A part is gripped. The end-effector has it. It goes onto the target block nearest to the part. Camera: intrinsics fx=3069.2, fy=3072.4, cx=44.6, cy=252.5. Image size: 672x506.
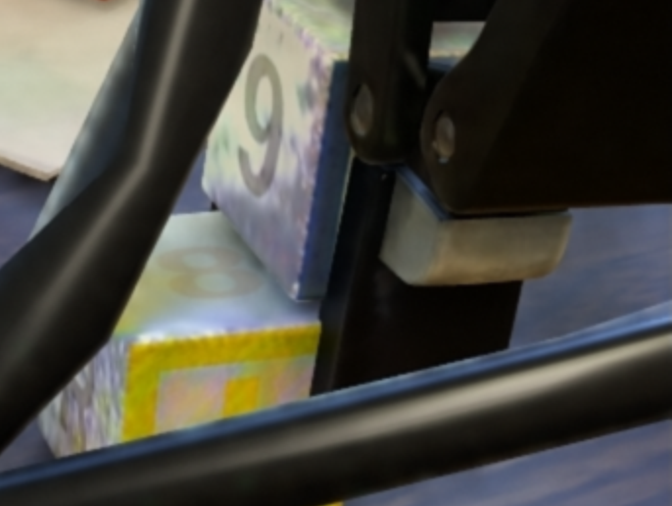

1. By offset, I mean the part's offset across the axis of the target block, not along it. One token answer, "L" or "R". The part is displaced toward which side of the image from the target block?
R
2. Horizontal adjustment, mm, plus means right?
-17 mm
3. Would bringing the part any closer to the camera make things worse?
No
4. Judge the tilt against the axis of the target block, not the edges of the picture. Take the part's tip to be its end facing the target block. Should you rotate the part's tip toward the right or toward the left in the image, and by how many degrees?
Toward the right, 3°
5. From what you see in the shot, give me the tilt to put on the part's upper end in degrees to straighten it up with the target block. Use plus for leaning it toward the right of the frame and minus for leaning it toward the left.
-3°
